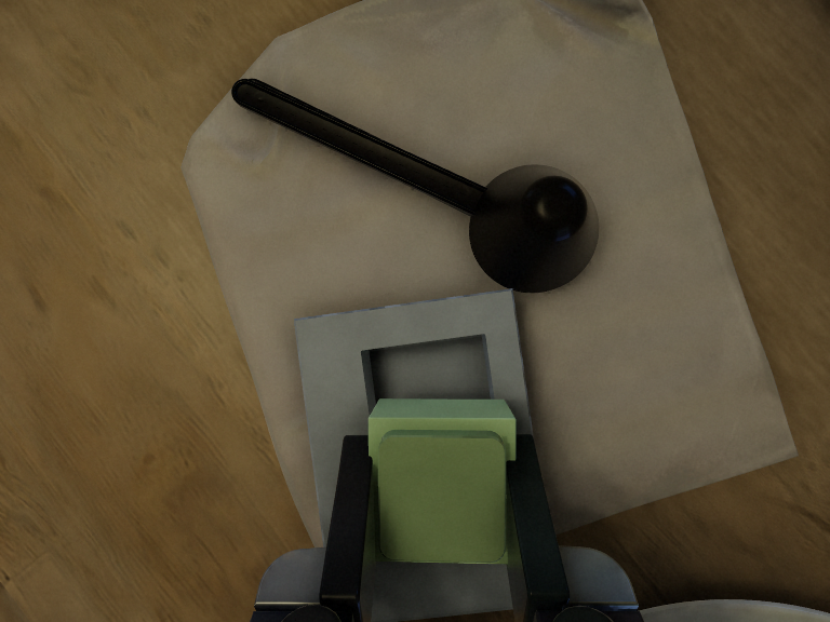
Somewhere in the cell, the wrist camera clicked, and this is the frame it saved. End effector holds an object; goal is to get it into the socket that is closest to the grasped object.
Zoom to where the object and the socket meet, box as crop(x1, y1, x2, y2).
crop(240, 152, 710, 622)
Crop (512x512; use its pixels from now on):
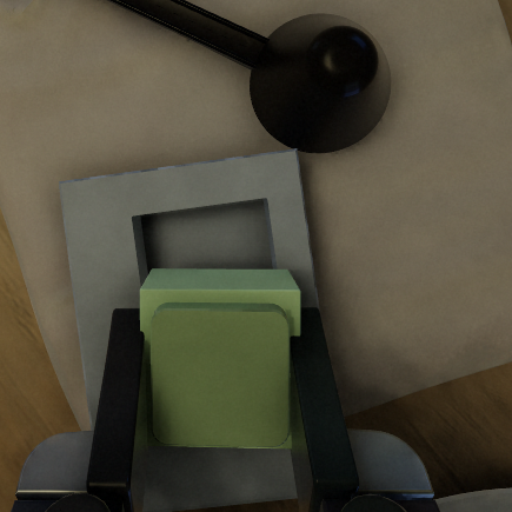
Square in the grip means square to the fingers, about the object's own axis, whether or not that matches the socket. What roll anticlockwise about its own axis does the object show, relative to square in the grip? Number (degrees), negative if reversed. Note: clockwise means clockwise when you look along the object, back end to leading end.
-1
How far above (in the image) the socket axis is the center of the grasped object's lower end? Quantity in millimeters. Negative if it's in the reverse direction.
-13.5
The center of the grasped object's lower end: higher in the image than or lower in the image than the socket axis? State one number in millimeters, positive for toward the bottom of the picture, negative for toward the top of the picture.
13.5
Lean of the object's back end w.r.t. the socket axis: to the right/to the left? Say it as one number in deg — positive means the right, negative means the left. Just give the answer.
0
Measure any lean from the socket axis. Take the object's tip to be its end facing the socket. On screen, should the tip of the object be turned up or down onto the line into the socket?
down
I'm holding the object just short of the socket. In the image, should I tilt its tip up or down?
Down
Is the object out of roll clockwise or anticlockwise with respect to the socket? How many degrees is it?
clockwise, 8°
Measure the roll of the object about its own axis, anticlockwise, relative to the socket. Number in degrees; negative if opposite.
-8
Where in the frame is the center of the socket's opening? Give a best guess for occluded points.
[208, 275]
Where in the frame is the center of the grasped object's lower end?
[219, 336]
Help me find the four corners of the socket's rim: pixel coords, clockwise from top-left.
[131, 216], [267, 197], [286, 336], [149, 352]
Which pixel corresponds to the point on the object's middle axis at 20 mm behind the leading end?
[219, 370]
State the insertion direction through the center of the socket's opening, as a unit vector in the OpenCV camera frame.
[0.05, 0.02, 1.00]
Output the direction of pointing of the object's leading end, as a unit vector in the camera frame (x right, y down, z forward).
[0.05, -0.03, 1.00]
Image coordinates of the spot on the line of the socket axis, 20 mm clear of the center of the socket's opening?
[206, 291]
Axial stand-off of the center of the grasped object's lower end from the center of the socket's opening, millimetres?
Can't tell exactly from nearly end-on: probably 1 to 16 mm. A side view would help.
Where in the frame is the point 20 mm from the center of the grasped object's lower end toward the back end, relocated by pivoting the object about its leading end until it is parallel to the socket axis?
[219, 365]
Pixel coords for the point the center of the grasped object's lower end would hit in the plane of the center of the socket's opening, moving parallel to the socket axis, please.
[219, 331]
